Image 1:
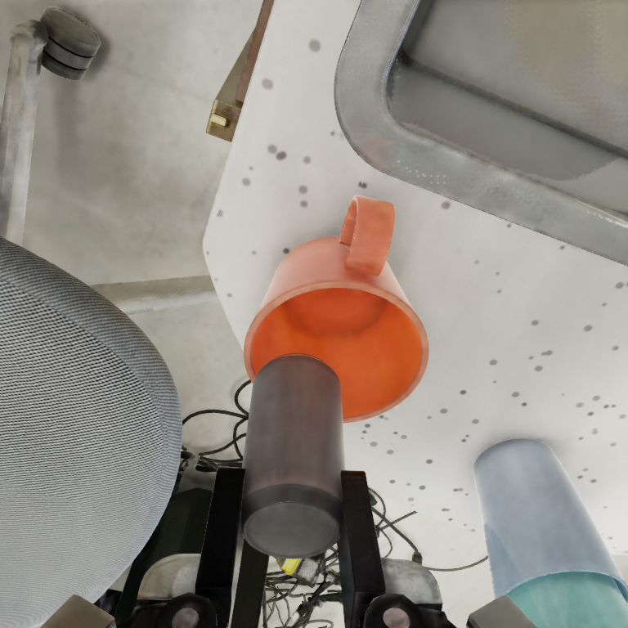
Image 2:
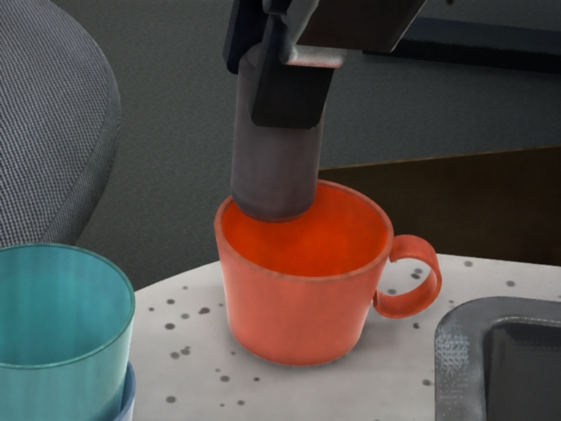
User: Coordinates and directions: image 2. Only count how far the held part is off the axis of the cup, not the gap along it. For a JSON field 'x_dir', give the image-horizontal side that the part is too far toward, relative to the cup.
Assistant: left

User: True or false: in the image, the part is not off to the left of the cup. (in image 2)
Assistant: False

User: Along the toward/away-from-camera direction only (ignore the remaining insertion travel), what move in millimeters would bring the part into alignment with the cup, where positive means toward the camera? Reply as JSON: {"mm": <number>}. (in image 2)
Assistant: {"mm": 9.0}

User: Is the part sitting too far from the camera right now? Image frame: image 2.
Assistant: Yes

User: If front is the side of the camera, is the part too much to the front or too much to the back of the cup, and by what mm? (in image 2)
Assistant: Too much to the back, 9.0 mm.
